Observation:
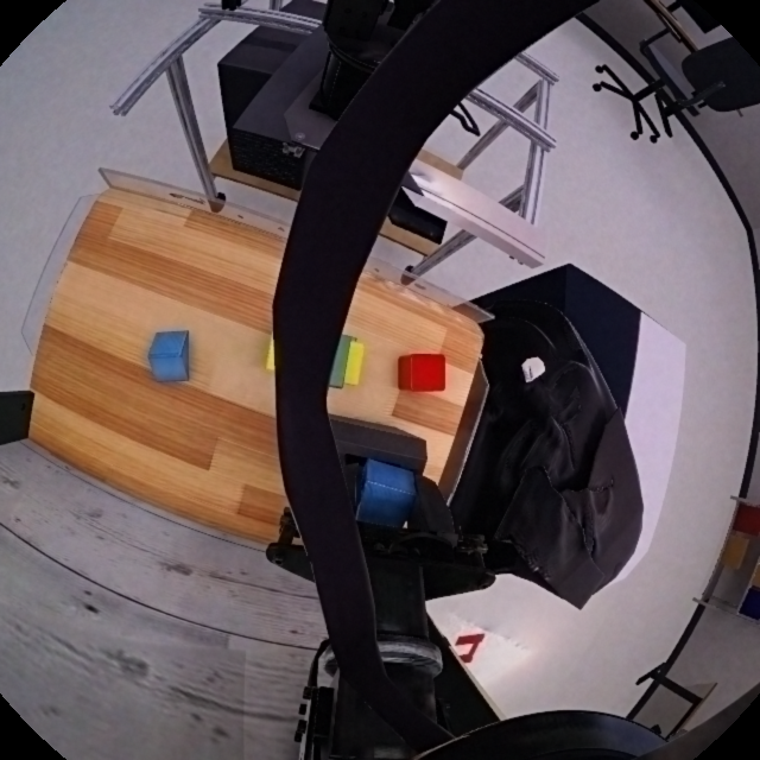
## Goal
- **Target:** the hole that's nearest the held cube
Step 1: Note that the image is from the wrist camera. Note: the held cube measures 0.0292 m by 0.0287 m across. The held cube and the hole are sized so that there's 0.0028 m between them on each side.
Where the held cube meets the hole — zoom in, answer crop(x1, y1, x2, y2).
crop(320, 420, 470, 570)
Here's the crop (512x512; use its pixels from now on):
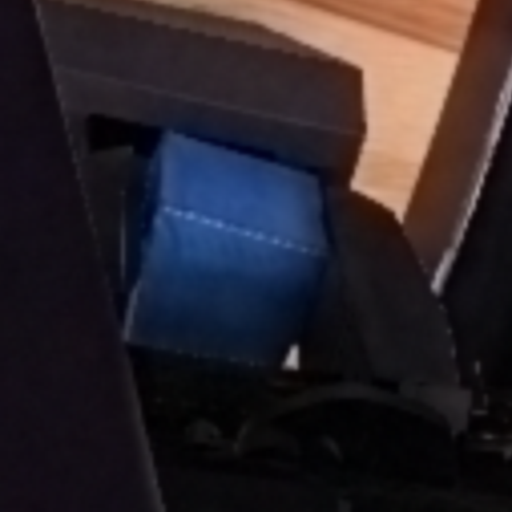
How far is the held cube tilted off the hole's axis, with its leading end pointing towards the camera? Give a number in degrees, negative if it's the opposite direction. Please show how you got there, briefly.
If it were straight, the held cube would be seen about 36° from end-on
It's seen about 27° from end-on
Its rear end leans 36 - 27 = 9° nearer to the camera, so its leading end points further from the camera
=> -9
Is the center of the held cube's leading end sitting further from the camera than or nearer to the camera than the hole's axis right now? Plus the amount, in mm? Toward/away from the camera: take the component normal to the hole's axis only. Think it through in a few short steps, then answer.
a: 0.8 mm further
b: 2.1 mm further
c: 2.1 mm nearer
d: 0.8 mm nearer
Leading end at (214,219), hole at (165,209)
Gap along the axis ≈ 3.3 mm
Pushed straight in, it lands at (216,209)
Its miss has a component of 9.2 px nearer to the camera
Scale that way ≈ 4.43 px/mm
Offset = 9.2 / 4.43 = 2.1 mm
=> c
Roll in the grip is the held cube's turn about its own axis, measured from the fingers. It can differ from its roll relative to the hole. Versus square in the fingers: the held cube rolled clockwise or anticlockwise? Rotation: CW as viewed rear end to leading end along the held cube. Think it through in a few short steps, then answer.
Across its leading end, its midline runs from (138,195) to (289,241)
Square in the fingers, that would run from (135,205) to (293,231)
So it's rolled about 9° clockwise
=> Clockwise
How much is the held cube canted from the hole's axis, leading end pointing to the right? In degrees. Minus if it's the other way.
-4
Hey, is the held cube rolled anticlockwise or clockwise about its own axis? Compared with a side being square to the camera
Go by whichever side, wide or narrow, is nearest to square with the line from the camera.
Clockwise
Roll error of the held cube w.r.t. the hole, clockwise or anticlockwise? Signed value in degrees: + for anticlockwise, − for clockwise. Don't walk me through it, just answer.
-8
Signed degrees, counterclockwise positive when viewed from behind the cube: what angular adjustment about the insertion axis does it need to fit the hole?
+8
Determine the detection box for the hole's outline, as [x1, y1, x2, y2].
[61, 110, 278, 298]
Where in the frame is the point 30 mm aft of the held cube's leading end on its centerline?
(218,304)
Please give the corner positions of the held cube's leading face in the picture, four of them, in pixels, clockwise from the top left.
(163,125), (318,174), (262,305), (113,261)
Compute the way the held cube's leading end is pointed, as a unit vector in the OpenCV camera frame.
[-0.01, -0.16, 0.99]
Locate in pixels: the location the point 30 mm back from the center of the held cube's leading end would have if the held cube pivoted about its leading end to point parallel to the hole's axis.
(199,326)
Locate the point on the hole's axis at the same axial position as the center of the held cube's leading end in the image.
(163,219)
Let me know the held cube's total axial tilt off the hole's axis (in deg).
10°
